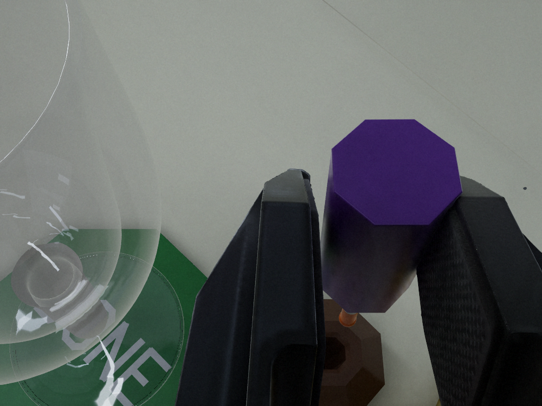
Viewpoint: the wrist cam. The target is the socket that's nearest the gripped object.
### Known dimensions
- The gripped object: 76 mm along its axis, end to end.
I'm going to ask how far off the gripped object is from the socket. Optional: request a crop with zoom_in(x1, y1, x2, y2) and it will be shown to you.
zoom_in(230, 236, 400, 406)
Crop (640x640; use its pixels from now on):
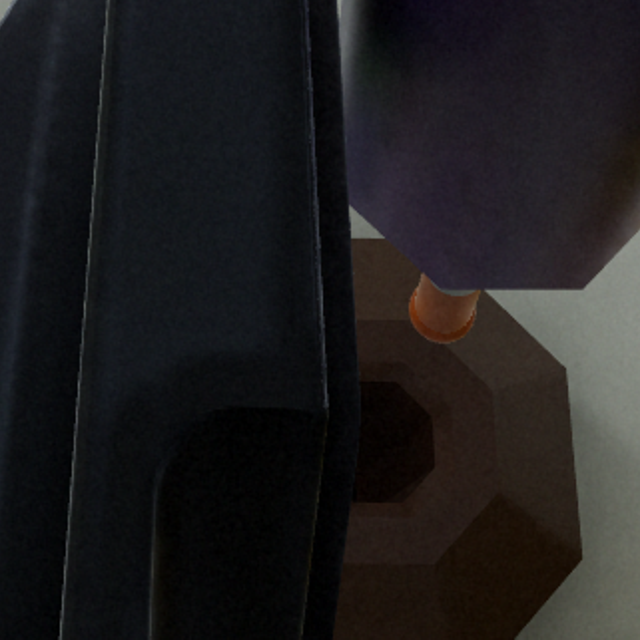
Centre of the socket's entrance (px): (378, 438)
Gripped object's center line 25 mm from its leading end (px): (477, 199)
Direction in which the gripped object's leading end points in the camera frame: [0.03, 0.47, 0.88]
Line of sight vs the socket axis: 15 degrees
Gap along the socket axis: 49 mm
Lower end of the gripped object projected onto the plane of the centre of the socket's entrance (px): (317, 436)
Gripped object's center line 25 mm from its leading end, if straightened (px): (535, 226)
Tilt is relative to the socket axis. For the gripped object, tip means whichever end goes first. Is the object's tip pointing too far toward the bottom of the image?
Yes
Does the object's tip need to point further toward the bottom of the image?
No
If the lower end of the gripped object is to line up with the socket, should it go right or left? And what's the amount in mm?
6 mm right
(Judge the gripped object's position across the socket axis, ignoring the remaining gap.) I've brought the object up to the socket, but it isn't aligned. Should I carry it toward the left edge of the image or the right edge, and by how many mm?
The right edge, 6 mm
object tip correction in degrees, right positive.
-8
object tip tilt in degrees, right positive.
8
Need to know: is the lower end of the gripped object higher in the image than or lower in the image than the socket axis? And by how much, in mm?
0 mm
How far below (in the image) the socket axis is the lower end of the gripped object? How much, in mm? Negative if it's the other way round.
0
